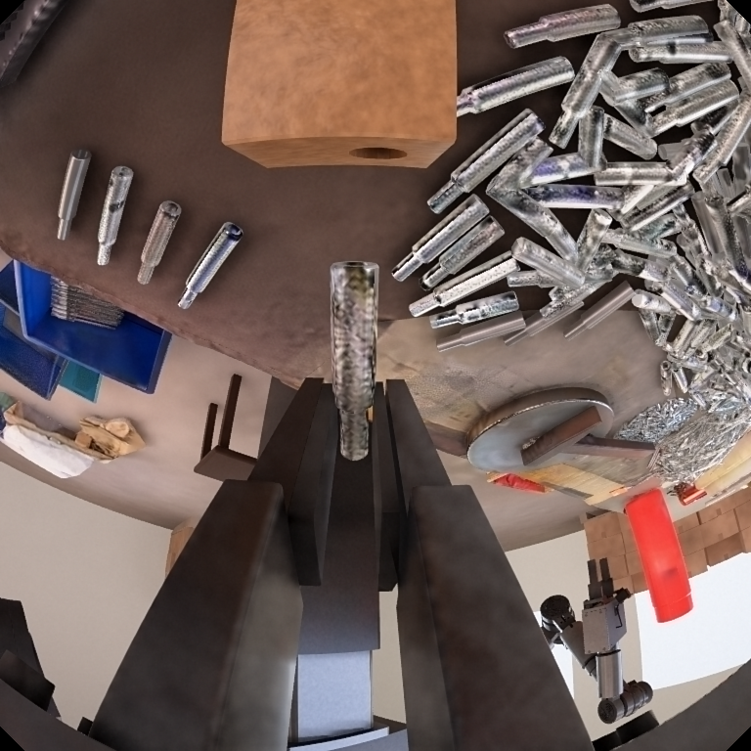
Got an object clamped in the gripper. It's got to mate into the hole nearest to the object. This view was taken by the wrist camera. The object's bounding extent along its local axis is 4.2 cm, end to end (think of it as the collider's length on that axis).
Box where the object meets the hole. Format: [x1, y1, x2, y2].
[140, 90, 550, 500]
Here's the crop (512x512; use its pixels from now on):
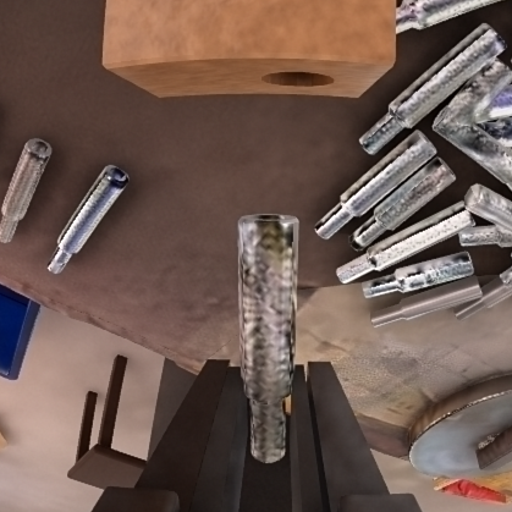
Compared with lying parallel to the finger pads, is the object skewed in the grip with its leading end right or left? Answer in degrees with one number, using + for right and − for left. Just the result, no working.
0
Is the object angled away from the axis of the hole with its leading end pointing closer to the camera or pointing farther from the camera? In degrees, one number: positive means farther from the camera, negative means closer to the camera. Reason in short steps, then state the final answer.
Leading end at [268, 217]
30 mm back along its center line: [267, 397]
If it were straight, that would be at [266, 398]
The difference has a component of 1.3 px farther from the camera
At about 2.88 px/mm, that's 1.3 / 2.88 = 0.5 mm
Its back end leans asin(0.5 / 30) = 1° that way, so its leading end points closer to the camera
Answer: -1
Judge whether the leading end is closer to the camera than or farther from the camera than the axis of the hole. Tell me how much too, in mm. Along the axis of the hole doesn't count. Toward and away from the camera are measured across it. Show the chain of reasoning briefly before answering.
Leading end at [268, 217], hole at [297, 79]
Gap along the axis ≈ 19.6 mm
Pushed straight in, it lands at [271, 85]
Its miss has a component of 6.3 px farther from the camera
Scale that way ≈ 1.39 px/mm
Offset = 6.3 / 1.39 = 4.5 mm
Answer: Farther, 4.5 mm
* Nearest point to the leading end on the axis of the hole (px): [293, 220]
